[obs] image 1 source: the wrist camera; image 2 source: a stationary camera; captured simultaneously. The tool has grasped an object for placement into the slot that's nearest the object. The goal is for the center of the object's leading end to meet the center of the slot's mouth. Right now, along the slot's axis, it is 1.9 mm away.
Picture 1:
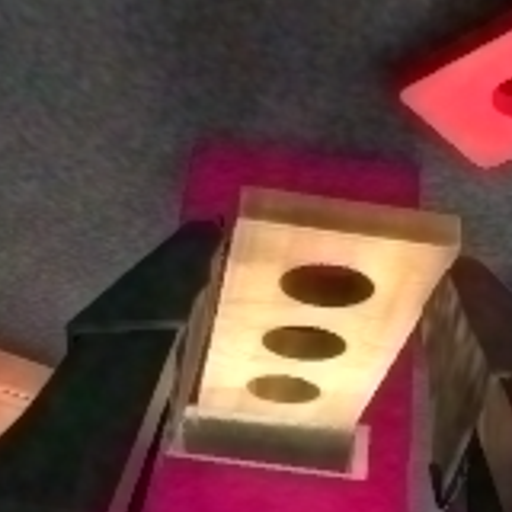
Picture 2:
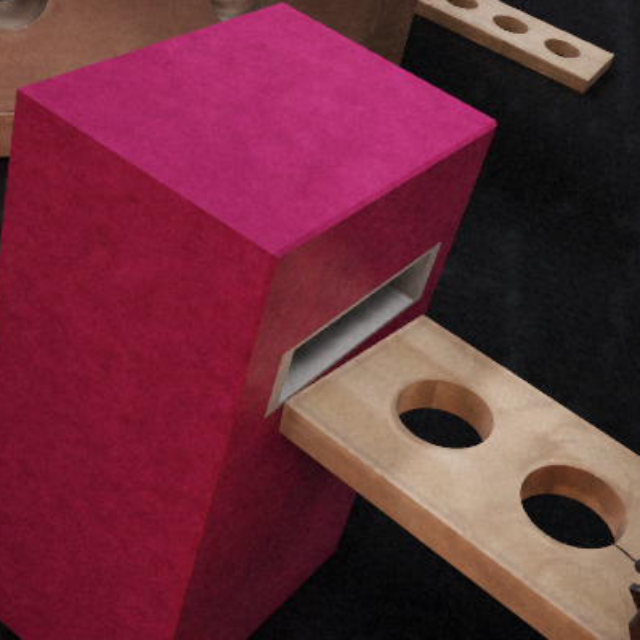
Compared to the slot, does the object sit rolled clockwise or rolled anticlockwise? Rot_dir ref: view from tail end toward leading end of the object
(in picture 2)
Anticlockwise
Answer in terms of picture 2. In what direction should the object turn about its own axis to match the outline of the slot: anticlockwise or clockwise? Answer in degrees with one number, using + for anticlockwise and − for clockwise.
-2
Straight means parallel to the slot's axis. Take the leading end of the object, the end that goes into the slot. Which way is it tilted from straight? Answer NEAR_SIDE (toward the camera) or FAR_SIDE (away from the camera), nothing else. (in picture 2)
FAR_SIDE
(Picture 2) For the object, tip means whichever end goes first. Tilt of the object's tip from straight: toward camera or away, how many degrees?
Away, 8°
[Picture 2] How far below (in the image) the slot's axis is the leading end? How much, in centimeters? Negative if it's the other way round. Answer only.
0.54
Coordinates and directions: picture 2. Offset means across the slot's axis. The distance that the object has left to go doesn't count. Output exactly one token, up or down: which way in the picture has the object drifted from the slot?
down
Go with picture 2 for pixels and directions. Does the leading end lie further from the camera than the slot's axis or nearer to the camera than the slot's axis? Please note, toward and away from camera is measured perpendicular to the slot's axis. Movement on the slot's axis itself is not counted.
Further
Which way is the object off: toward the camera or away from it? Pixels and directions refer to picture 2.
Away from the camera, 2.8 mm.
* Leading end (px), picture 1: (275, 405)
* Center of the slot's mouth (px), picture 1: (264, 439)
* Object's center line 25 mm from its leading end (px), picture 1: (296, 351)
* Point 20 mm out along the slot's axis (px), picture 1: (266, 390)
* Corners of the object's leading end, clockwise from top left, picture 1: (200, 381), (353, 402), (352, 429), (196, 408)
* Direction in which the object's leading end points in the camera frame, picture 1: [-0.12, 0.52, 0.85]
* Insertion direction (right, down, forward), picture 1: [-0.01, 0.59, 0.80]
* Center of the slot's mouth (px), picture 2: (359, 323)
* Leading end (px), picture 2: (353, 369)
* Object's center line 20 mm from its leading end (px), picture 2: (473, 453)
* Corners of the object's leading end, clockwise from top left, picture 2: (282, 400), (423, 314), (415, 342), (276, 430)
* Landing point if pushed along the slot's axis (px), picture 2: (342, 361)
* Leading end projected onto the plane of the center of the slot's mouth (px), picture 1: (275, 409)
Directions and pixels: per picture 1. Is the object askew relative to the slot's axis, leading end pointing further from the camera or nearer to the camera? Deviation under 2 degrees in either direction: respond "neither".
Further
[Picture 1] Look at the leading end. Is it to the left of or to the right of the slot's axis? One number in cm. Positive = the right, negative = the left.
0.17
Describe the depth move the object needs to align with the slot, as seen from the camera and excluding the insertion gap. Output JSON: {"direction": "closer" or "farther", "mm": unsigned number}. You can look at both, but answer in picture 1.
{"direction": "closer", "mm": 5.9}
